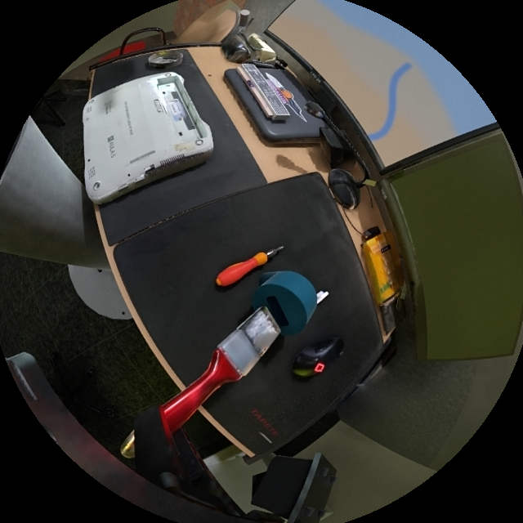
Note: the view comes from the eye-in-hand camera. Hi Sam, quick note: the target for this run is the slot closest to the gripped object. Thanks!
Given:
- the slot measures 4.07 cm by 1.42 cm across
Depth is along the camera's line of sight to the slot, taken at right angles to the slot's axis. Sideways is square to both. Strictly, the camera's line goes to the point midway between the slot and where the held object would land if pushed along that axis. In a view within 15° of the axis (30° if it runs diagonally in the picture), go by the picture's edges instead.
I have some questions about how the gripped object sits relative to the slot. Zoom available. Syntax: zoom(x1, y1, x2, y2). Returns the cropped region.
zoom(160, 260, 320, 420)
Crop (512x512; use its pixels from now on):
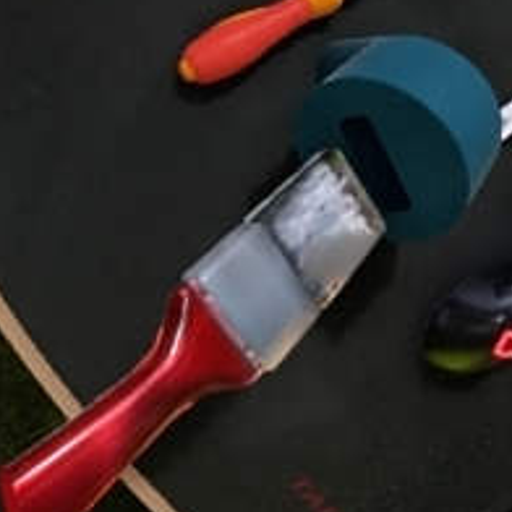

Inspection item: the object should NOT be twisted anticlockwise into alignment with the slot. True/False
True

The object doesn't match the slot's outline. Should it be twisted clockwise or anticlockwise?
clockwise

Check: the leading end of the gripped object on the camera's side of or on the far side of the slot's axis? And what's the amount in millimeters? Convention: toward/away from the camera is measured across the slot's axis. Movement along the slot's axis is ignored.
9.7 mm to the far side

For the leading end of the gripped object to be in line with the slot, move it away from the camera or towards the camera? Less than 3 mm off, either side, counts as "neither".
towards

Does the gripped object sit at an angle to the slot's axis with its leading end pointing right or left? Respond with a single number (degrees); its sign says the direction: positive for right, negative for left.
0

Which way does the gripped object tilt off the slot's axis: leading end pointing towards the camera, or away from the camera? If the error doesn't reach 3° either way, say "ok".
ok

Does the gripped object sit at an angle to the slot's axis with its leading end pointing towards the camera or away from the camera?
away
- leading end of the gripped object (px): [355, 189]
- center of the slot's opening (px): [376, 166]
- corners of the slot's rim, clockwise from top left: [336, 120], [367, 113], [415, 210], [383, 213]
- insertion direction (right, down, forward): [0.53, -0.34, 0.77]
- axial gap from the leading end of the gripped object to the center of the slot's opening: 5.9 mm
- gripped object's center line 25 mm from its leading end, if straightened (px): [317, 230]
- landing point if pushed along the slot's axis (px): [363, 180]
